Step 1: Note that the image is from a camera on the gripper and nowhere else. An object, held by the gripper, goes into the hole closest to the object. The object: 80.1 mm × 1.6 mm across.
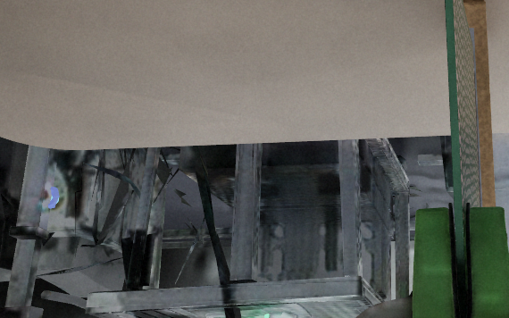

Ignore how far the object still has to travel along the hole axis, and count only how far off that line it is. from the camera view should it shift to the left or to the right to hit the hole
to the left
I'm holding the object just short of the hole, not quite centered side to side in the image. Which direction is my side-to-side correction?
Leftward.
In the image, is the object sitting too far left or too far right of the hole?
Right
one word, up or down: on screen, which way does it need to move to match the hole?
down
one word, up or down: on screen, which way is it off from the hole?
up
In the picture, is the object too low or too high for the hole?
It's too high in the picture.
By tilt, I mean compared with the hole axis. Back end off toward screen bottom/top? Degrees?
Toward screen bottom, 3°
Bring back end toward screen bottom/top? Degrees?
Toward screen top, 3°
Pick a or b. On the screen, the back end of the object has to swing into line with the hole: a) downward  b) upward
b
